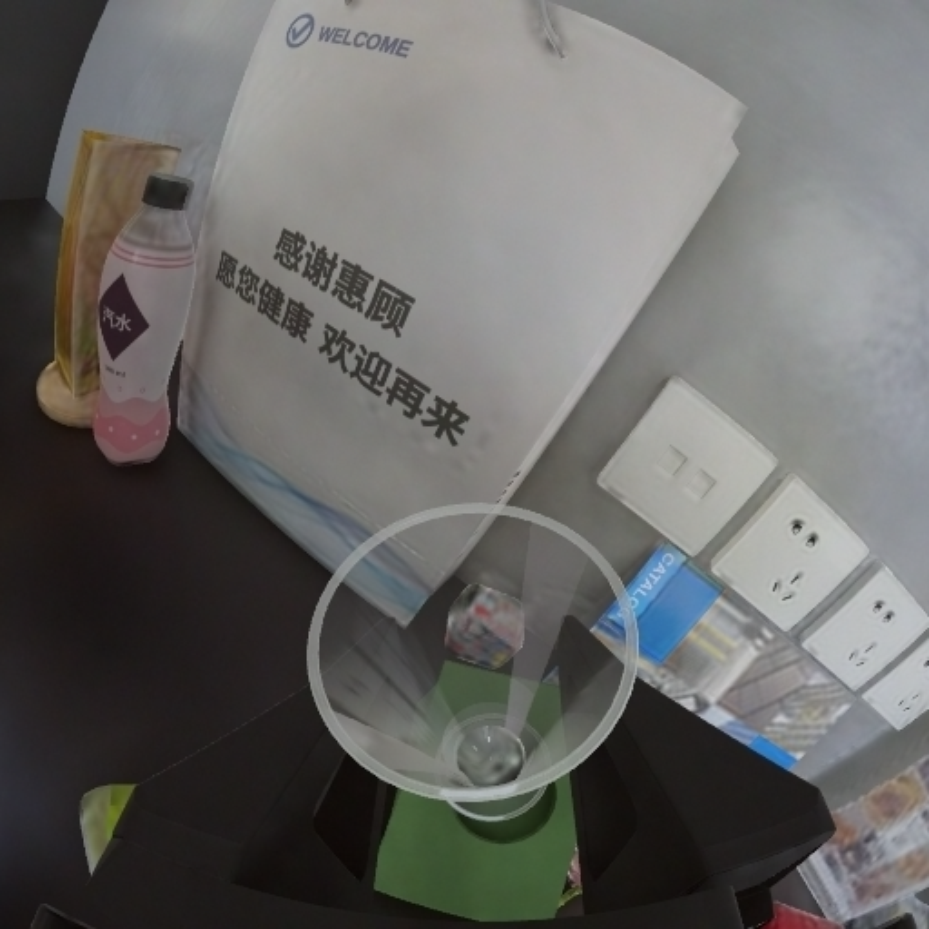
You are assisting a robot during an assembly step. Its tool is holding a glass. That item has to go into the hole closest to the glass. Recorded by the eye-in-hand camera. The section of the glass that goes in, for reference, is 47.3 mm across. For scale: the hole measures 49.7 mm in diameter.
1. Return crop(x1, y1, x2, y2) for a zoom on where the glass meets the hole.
crop(300, 579, 650, 929)
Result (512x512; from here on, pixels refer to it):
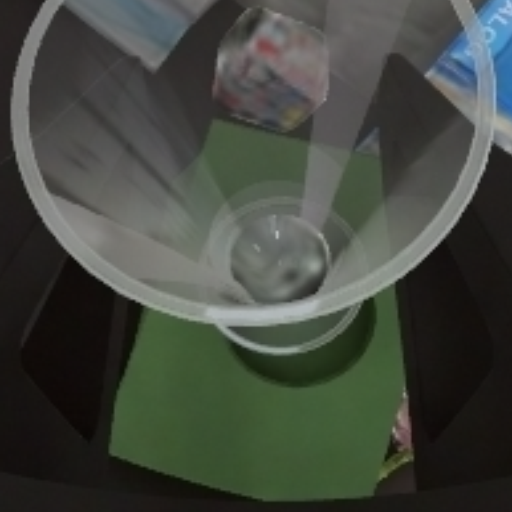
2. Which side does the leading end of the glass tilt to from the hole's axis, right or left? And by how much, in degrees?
right, 1 degree
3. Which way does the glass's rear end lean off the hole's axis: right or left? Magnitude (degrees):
left, 1 degree
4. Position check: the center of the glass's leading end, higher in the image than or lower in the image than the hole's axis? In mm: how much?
higher, 12 mm
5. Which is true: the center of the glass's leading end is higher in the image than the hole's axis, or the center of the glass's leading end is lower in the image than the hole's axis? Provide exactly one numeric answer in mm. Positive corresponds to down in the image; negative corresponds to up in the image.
-12
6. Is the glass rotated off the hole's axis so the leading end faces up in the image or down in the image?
down
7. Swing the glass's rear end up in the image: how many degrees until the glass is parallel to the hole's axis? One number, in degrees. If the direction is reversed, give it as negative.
-4
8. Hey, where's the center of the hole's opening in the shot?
(298, 316)
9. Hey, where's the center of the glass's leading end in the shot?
(282, 275)
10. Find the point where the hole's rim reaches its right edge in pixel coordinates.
(376, 311)
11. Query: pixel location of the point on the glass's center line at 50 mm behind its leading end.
(276, 243)
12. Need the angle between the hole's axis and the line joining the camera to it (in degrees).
1 degree
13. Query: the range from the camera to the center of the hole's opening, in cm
23.2 cm
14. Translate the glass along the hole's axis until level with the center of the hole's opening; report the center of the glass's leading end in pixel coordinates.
(282, 281)
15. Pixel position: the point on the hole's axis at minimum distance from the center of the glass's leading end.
(300, 316)
